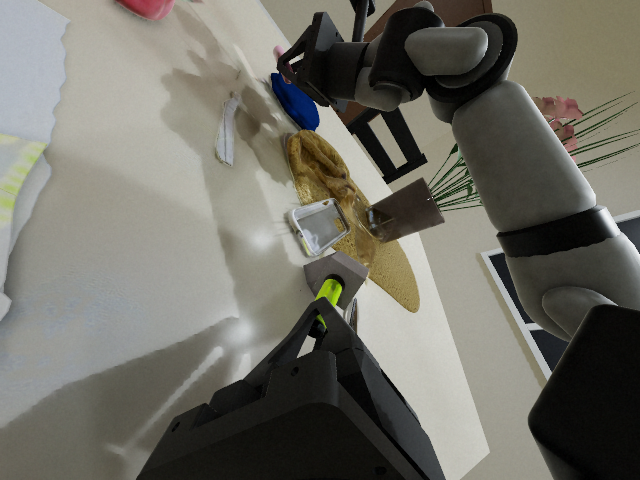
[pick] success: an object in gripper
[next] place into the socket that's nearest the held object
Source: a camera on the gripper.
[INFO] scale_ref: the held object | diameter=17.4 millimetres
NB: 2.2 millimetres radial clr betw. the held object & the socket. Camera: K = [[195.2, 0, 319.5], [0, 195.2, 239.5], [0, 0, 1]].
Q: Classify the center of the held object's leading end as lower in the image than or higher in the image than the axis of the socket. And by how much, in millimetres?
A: Higher, 2.2 mm

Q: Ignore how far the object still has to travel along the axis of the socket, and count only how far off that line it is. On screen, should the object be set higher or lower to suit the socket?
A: lower

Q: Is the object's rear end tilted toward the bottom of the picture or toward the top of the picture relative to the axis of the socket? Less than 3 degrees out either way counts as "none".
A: Down

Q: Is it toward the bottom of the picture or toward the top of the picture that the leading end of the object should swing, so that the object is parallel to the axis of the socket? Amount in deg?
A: Down, 25 degrees

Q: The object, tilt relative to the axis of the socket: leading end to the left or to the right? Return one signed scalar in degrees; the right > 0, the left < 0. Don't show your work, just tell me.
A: 5

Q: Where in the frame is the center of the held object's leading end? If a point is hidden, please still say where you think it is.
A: (333, 285)

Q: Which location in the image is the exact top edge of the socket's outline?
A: (334, 273)

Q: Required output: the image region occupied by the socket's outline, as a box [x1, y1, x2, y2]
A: [323, 273, 345, 295]

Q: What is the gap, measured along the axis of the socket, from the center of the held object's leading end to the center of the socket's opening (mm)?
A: 7.4 mm

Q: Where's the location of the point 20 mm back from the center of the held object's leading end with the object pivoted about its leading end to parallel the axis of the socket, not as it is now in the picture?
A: (326, 293)

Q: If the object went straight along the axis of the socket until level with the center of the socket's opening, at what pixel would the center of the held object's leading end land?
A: (335, 282)
